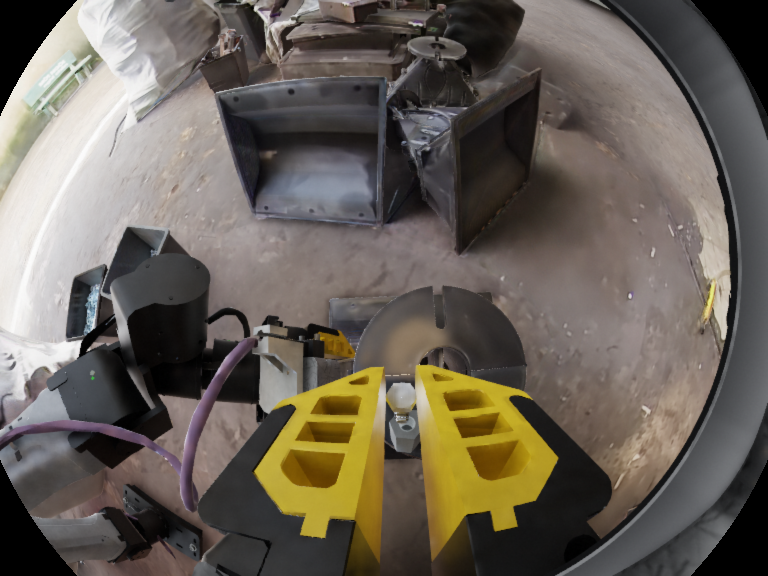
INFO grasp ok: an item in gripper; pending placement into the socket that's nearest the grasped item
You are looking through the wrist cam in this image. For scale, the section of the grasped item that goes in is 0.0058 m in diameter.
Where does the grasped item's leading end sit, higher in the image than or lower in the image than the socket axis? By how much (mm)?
Lower, 2 mm
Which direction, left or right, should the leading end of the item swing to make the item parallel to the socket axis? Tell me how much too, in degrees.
0°
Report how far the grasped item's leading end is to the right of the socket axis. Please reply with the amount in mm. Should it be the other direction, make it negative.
-3
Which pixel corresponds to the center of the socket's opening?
(407, 423)
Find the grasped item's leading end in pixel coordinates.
(401, 418)
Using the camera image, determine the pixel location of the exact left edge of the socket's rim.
(400, 424)
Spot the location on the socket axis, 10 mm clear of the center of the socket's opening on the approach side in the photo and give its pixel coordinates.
(407, 417)
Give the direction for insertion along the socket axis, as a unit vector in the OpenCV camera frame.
[0.04, 0.67, 0.74]
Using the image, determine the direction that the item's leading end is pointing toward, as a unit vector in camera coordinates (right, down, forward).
[0.05, 0.71, 0.70]
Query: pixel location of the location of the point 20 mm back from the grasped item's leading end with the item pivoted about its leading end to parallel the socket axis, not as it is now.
(402, 402)
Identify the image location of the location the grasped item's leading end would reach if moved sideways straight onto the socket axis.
(408, 412)
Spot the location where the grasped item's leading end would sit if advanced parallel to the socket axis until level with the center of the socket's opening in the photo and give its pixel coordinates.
(401, 428)
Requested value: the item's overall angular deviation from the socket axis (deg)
3°
